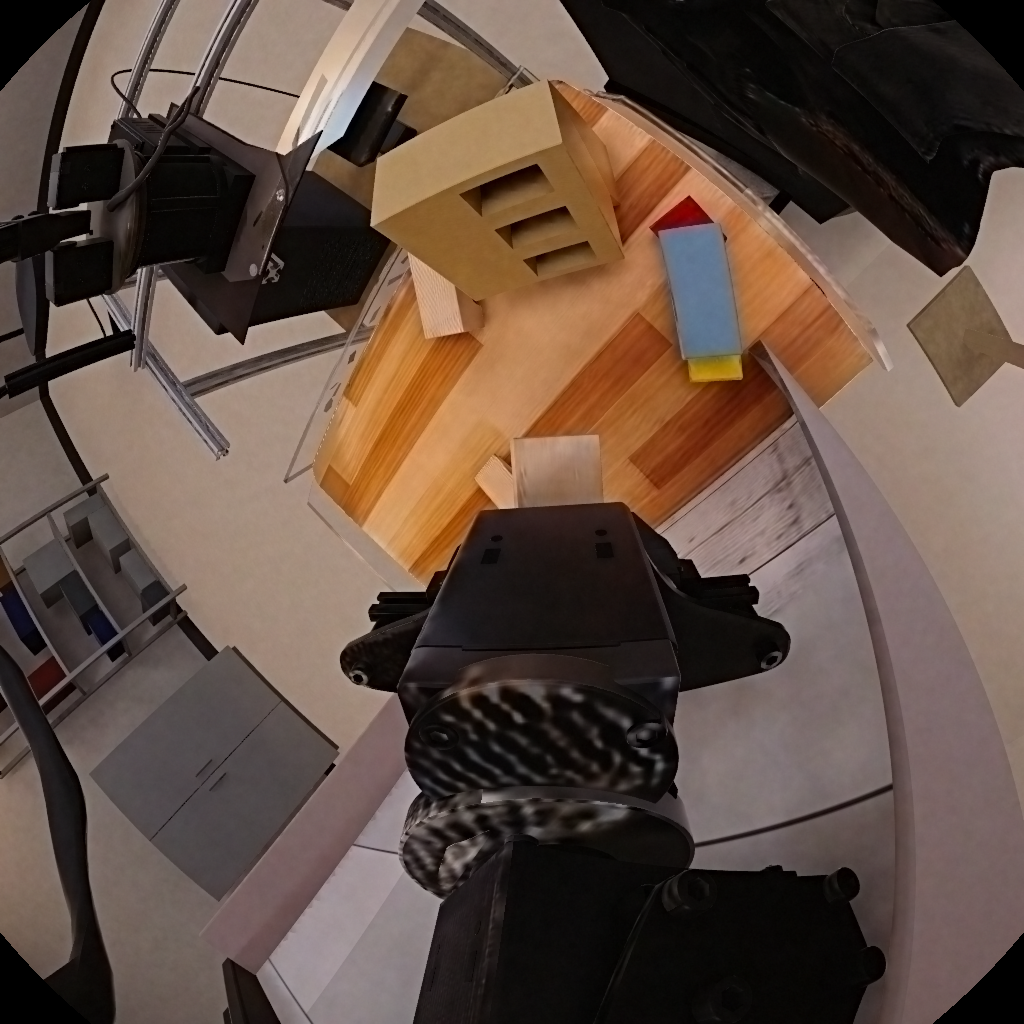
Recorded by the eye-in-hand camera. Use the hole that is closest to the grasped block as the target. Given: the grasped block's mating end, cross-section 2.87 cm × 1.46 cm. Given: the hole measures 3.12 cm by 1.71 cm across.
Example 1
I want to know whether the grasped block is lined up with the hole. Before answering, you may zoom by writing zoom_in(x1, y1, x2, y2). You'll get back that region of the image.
zoom_in(310, 200, 790, 680)
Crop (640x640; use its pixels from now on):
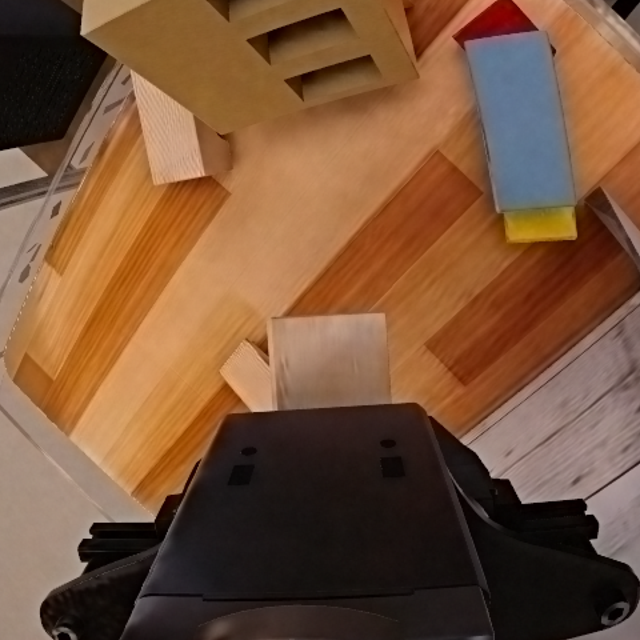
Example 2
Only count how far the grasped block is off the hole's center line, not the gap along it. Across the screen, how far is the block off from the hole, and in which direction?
3 mm to the left
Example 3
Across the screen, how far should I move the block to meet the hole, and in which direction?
3 mm to the right
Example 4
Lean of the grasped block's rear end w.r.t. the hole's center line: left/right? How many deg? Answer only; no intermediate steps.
1 degree left
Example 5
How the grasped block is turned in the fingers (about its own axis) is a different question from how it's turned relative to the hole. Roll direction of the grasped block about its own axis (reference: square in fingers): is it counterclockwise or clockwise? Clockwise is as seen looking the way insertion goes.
Clockwise
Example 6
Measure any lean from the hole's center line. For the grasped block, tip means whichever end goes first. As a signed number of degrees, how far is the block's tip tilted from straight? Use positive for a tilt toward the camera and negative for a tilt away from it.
+7°
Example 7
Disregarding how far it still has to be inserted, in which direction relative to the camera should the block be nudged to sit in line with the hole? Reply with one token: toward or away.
away
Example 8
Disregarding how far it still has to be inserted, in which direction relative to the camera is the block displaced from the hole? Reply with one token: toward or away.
toward
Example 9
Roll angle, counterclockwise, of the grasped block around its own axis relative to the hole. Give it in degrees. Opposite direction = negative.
-31
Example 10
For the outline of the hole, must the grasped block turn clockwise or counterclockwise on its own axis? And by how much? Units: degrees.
31 degrees counterclockwise
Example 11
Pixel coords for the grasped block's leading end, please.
(324, 316)
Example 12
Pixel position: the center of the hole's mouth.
(303, 38)
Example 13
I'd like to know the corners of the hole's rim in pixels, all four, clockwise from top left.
(245, 39), (340, 7), (360, 38), (270, 66)
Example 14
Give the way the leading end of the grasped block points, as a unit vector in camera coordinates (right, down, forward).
[-0.07, -0.99, -0.07]
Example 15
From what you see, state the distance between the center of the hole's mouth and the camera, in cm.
19.9 cm
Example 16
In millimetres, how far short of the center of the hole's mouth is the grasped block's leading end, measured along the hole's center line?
90 mm
